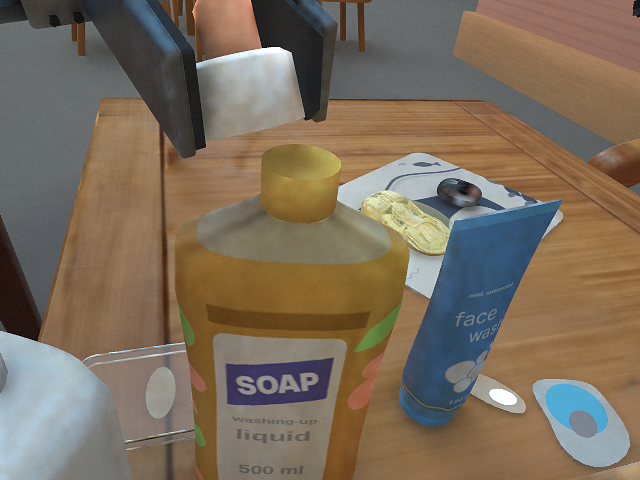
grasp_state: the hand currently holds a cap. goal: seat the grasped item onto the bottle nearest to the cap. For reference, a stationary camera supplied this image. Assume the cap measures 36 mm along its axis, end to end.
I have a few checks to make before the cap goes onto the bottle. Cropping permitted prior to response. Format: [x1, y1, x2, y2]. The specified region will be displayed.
[80, 0, 390, 310]
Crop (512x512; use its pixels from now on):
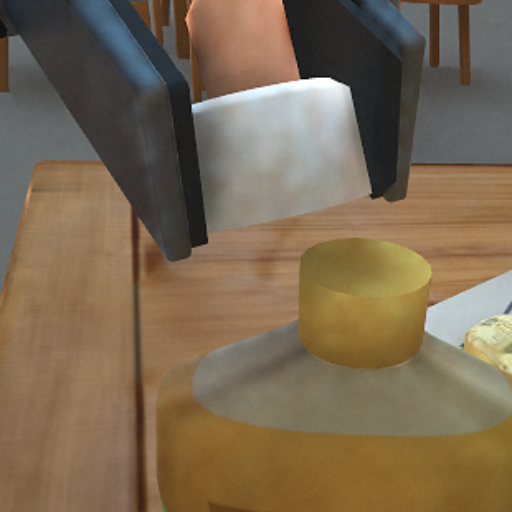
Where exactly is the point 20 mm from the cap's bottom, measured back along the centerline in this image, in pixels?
(254,89)
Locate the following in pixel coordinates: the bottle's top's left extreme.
(299,260)
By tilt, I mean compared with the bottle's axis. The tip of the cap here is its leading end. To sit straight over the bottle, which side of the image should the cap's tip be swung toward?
Left
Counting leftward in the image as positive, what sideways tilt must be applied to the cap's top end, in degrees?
-16°
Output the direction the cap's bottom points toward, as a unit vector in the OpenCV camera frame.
[0.21, 0.92, 0.32]
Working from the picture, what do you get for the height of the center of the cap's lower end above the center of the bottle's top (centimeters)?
1.2
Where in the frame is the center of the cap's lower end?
(284,211)
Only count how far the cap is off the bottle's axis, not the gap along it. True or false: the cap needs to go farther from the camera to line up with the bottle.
True
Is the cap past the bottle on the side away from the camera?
No
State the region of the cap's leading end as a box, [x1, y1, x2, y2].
[195, 191, 371, 233]
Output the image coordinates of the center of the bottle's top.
(366,265)
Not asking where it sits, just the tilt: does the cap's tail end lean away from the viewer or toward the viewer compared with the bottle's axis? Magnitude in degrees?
17° away
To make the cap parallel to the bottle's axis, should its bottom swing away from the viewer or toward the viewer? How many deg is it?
17° away
